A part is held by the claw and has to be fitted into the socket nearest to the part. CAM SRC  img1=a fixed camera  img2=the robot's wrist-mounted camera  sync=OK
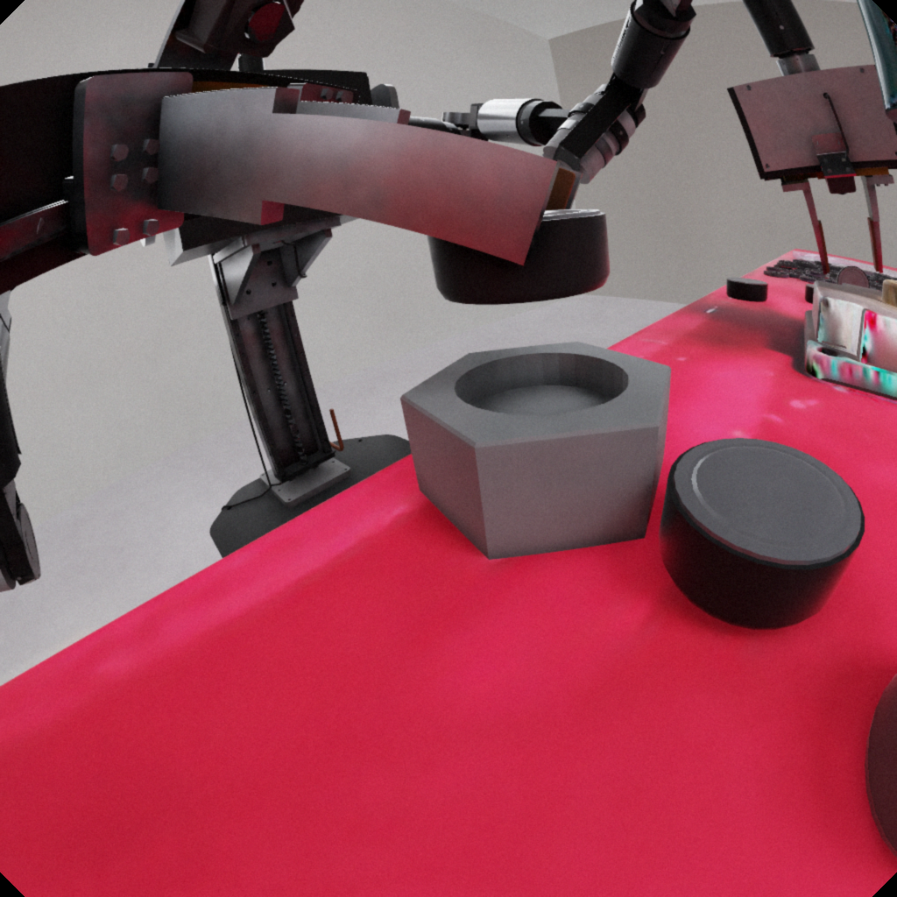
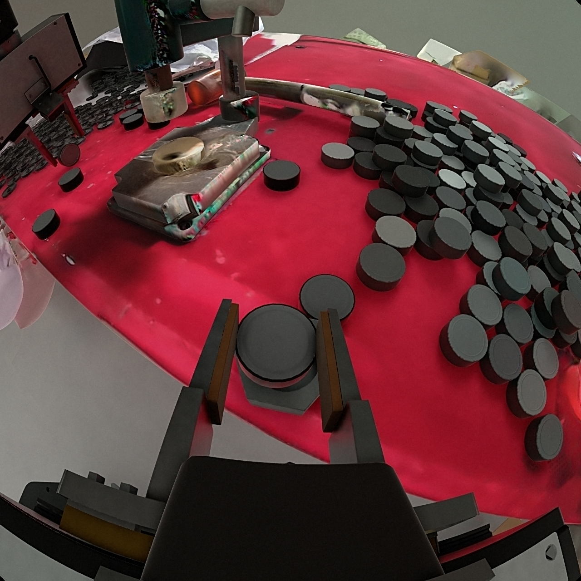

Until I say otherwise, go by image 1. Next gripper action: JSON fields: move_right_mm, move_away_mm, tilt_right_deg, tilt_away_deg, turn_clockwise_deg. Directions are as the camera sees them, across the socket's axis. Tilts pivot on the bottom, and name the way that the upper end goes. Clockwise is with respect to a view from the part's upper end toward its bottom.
{"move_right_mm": 1.9, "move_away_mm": -5.3, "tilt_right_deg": 1, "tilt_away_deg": 4, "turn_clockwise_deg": 0}
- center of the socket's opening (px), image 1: (541, 377)
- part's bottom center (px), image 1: (523, 283)
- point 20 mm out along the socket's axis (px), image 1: (533, 279)
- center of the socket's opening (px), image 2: (285, 357)
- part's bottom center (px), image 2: (275, 351)
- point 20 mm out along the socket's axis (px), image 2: (286, 344)
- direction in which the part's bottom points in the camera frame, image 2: [-0.10, 0.52, 0.85]
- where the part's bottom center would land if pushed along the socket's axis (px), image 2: (276, 363)
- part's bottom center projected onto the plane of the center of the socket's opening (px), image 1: (531, 370)
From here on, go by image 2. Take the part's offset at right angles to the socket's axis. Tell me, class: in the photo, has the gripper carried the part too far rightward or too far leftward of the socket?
It has carried it too far leftward.
